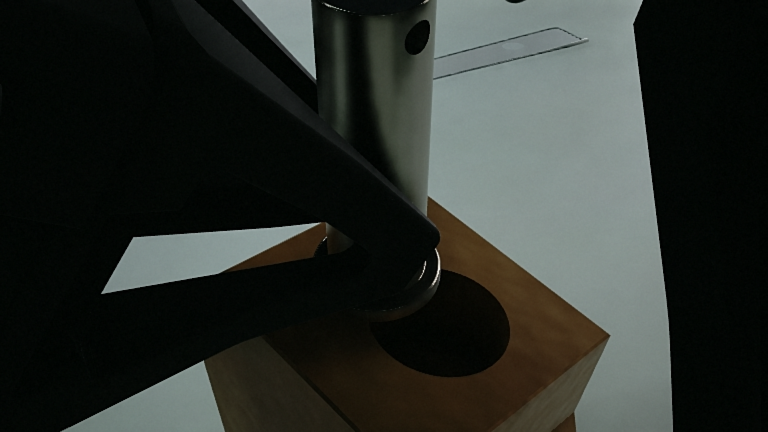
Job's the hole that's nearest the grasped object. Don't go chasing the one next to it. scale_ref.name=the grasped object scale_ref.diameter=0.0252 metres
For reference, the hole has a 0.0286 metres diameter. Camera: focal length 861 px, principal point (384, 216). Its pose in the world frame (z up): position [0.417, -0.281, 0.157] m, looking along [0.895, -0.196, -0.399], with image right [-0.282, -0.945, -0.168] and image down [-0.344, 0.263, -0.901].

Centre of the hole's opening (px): (439, 319)
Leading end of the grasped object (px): (376, 273)
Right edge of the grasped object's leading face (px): (439, 283)
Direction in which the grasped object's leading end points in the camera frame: [0.00, 0.72, 0.70]
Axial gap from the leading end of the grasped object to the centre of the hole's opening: 5 mm
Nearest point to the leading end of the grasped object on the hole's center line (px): (443, 303)
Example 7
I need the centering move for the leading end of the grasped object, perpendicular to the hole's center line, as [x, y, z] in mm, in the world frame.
[-8.7, -10.2, -5.8]
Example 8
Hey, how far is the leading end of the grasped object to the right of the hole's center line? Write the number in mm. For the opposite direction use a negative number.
-14
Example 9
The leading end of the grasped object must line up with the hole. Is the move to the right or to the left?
Right
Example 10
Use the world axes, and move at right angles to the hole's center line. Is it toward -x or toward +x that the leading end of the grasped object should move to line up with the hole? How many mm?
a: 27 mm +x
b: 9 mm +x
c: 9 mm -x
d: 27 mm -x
c
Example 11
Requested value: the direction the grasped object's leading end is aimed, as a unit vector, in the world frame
[0.38, 0.05, -0.92]
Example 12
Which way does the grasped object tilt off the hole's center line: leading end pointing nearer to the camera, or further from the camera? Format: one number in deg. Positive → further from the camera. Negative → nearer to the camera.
4.9
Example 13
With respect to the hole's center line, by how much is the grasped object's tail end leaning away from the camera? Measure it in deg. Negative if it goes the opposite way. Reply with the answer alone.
-4.9
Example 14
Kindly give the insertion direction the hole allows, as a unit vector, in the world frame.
[0.36, 0.20, -0.91]
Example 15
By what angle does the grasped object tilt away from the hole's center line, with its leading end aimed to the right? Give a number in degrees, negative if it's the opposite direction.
7.5
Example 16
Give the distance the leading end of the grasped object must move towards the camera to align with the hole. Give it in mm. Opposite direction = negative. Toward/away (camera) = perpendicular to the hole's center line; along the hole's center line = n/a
4
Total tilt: 8.9°
